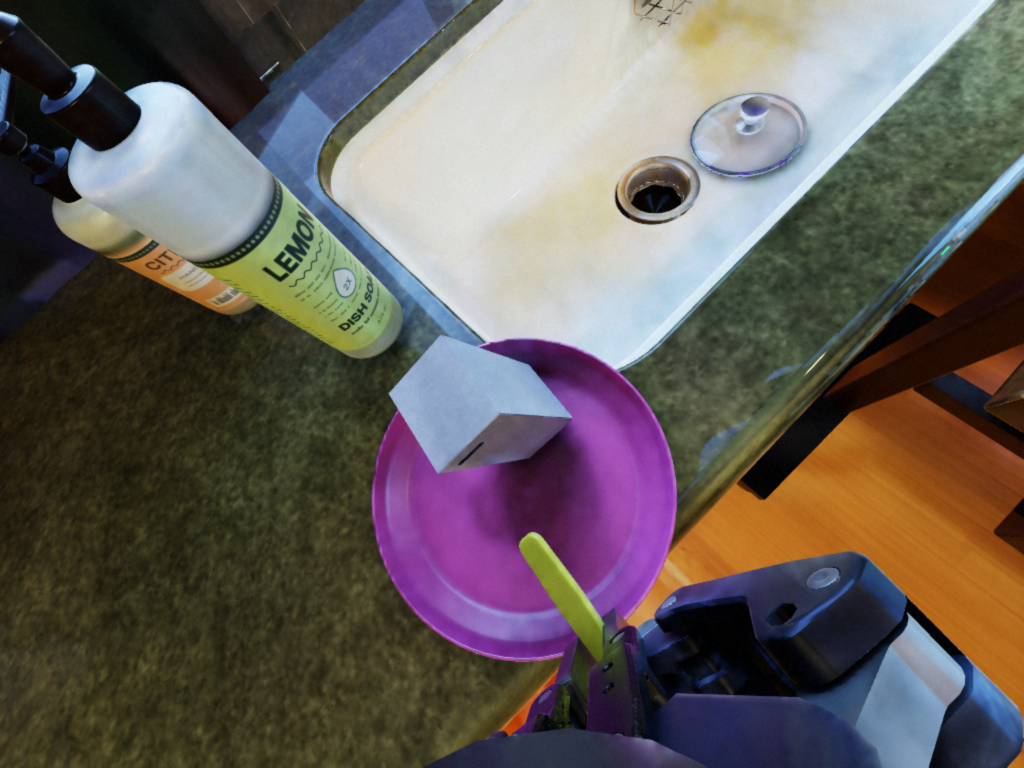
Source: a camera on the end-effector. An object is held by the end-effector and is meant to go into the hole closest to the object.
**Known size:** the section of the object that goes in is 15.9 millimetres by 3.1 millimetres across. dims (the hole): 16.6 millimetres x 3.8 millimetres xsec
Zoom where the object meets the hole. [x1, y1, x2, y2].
[290, 390, 650, 750]
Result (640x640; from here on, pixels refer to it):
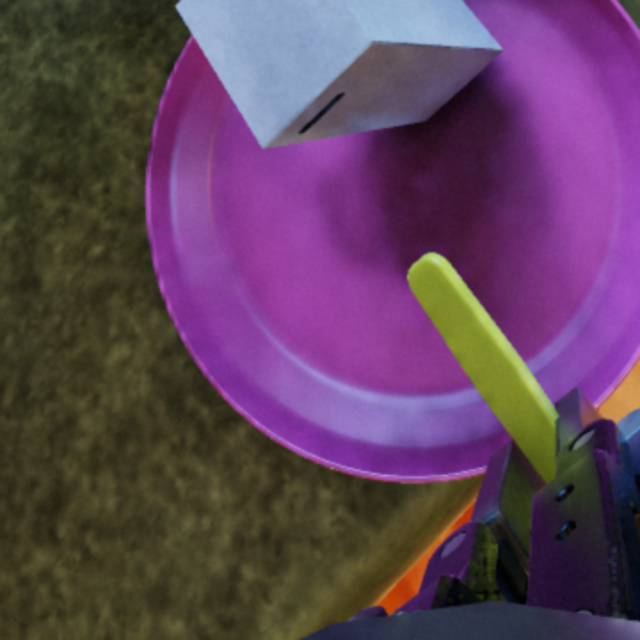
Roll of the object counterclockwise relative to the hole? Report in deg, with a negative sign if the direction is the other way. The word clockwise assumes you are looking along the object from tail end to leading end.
22.6
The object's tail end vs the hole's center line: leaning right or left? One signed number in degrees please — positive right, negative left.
1.2
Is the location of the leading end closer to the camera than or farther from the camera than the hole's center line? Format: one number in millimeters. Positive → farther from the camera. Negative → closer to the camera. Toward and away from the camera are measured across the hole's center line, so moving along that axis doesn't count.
-2.1
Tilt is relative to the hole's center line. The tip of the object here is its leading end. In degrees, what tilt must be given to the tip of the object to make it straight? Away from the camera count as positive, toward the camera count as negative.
+3.6°
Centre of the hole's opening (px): (321, 113)
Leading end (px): (418, 260)
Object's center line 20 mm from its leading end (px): (473, 339)
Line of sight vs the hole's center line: 72.6 deg
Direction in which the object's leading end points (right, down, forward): [-0.59, -0.74, 0.31]
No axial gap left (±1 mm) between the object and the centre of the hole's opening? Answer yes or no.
No
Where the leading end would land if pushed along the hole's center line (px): (319, 112)
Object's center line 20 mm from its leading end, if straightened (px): (472, 341)
